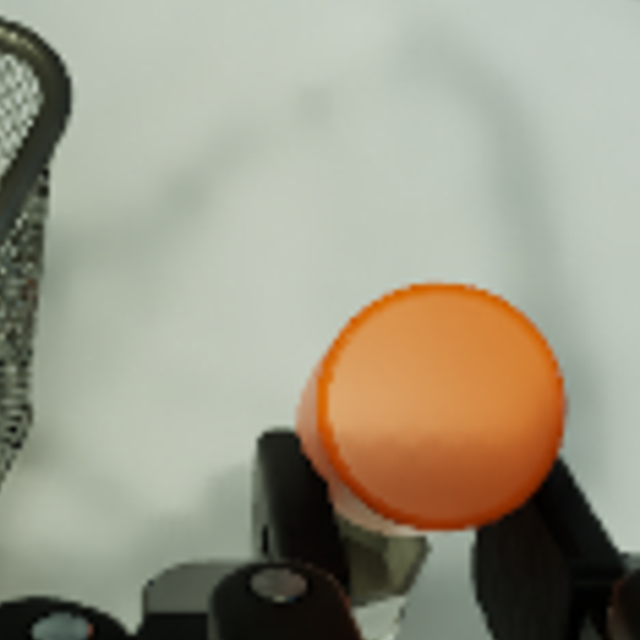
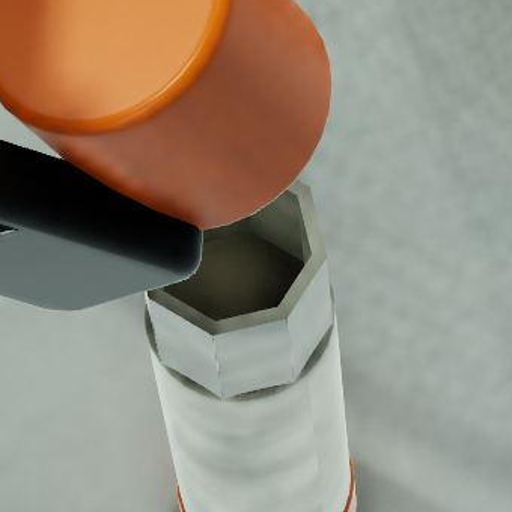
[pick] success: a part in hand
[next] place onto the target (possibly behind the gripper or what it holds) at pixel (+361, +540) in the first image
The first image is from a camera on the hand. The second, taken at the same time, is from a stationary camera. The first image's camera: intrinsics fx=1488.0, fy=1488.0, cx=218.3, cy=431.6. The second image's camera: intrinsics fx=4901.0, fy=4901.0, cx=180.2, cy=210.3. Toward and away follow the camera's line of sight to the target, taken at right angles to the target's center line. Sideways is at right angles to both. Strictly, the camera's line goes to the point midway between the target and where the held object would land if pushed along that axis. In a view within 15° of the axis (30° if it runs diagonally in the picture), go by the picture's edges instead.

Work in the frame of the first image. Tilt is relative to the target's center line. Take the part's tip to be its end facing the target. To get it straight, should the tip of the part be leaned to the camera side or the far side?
Lean it 18.2° to the camera side.
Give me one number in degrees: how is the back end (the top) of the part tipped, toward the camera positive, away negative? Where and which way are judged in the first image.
+18.2°
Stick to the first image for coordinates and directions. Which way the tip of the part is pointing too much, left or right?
It points too much to the left.
